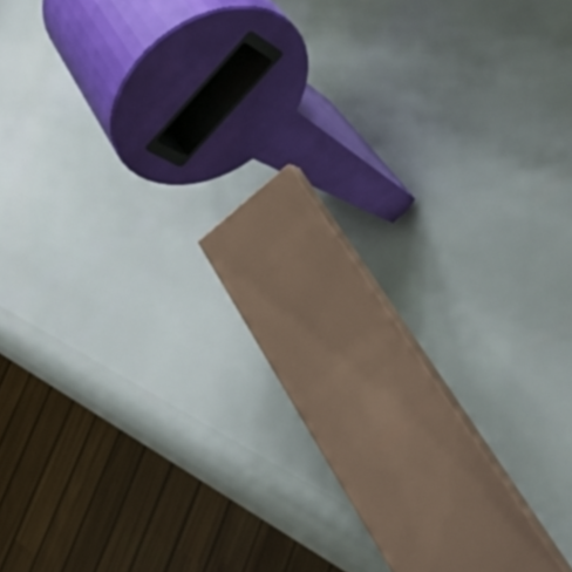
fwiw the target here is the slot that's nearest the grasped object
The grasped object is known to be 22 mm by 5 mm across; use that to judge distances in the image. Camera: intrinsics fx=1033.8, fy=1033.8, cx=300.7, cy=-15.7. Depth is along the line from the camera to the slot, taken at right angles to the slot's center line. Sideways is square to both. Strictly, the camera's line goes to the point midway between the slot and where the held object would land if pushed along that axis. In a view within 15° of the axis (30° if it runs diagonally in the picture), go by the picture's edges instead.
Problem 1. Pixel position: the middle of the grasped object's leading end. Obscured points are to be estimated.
[248, 204]
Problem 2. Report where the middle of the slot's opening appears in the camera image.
[215, 100]
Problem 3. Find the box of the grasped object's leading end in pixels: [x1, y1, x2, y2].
[196, 163, 300, 244]
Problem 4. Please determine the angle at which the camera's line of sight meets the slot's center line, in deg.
46°
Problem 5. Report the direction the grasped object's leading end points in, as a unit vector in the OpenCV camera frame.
[-0.53, -0.69, 0.50]
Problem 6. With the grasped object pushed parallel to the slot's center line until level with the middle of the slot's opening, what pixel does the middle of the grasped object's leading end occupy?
[182, 108]
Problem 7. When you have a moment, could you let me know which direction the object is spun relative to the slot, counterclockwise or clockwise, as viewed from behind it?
Clockwise
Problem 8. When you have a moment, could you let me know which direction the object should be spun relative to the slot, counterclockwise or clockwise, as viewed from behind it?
Counterclockwise
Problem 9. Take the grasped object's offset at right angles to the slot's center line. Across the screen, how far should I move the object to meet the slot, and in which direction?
6.2 mm to the right
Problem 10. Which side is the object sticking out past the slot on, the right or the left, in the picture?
left
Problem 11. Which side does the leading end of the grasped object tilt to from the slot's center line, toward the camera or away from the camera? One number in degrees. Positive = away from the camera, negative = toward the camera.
-17
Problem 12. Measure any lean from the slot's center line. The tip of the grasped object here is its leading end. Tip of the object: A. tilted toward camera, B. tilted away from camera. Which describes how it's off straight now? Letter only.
A
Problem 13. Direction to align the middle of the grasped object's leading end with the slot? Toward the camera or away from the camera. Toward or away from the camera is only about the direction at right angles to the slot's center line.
Away
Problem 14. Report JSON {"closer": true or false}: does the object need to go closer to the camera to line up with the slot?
{"closer": false}
